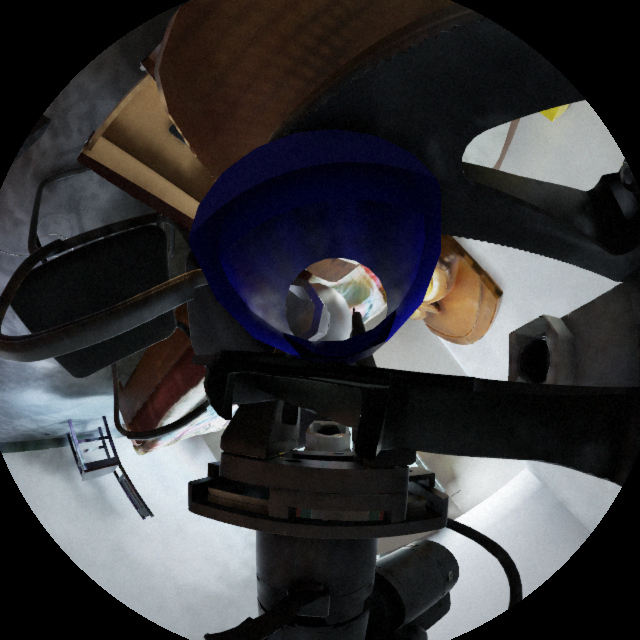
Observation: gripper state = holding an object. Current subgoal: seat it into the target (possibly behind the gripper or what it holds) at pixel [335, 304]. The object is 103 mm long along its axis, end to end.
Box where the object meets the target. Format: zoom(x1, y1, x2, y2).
zoom(140, 140, 500, 500)
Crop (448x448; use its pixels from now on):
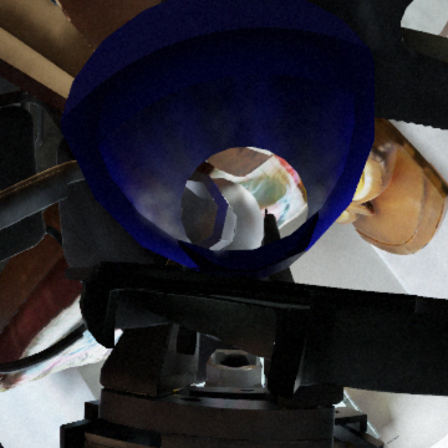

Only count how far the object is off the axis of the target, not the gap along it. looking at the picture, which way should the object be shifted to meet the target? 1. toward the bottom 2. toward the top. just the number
1

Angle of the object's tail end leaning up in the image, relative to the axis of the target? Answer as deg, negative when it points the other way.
9

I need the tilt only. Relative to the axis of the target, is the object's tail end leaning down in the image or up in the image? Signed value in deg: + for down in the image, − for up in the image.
-9

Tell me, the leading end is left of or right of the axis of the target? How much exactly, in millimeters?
9 mm left

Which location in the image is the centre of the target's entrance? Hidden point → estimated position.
(243, 204)

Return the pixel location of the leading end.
(181, 213)

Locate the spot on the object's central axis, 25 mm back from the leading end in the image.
(209, 224)

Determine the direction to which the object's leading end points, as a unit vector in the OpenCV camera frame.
[-0.12, -0.07, -0.99]

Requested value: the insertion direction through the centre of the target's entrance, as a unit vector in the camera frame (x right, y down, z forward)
[-0.12, -0.22, -0.97]

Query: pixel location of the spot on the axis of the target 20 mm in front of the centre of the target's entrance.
(249, 235)

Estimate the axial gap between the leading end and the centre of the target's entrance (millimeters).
7

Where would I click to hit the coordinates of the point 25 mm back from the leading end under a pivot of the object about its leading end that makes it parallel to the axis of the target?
(210, 241)

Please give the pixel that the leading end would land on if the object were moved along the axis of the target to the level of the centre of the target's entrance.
(167, 199)

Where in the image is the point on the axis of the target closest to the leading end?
(246, 218)
